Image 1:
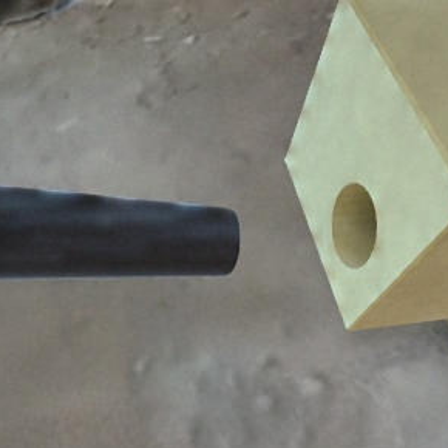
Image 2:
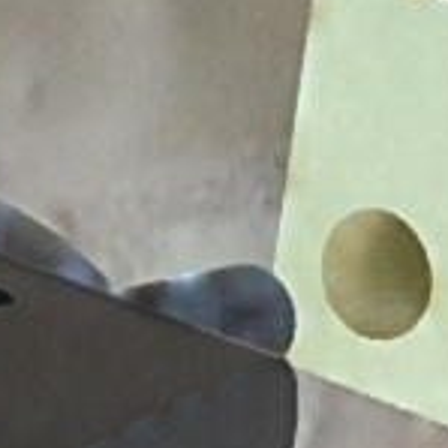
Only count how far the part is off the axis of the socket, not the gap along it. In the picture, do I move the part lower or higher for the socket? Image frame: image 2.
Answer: Move it higher in the picture.

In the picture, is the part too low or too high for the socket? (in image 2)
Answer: It's too low in the picture.

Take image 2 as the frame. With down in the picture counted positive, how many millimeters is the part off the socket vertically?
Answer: 1 mm

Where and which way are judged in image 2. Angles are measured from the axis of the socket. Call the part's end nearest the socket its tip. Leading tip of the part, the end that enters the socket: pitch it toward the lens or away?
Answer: Toward the lens

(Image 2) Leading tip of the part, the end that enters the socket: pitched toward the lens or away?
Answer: Away
